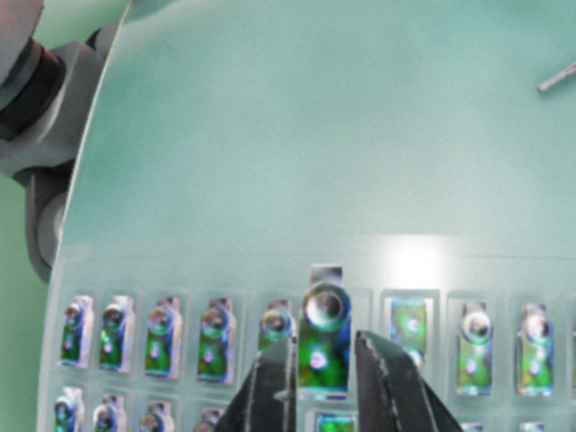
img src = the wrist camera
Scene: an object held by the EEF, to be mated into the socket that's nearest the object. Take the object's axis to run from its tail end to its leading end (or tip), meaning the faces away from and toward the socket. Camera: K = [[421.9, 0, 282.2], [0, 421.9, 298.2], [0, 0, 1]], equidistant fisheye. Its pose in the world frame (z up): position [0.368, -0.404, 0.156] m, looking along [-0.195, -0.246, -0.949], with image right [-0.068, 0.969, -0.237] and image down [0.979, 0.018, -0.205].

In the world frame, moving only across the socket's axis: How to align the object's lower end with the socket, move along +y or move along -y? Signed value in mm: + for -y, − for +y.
0
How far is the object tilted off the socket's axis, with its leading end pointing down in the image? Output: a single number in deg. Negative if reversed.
-18.3
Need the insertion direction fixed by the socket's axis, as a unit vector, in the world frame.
[0.00, 0.00, -1.00]
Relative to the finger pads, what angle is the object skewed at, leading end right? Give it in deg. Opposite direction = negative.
0.0
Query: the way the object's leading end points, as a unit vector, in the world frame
[-0.30, -0.21, -0.93]
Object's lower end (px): [323, 328]
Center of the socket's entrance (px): [340, 344]
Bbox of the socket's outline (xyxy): [306, 287, 373, 404]
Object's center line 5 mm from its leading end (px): [325, 332]
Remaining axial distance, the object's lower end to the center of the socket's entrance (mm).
Unclear when looking along the axis: roughly 32 to 48 mm. A look from the side would settle it.
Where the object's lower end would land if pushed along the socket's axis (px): [340, 344]
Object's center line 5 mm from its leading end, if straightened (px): [320, 325]
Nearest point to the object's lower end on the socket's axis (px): [324, 329]
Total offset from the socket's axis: 0 mm
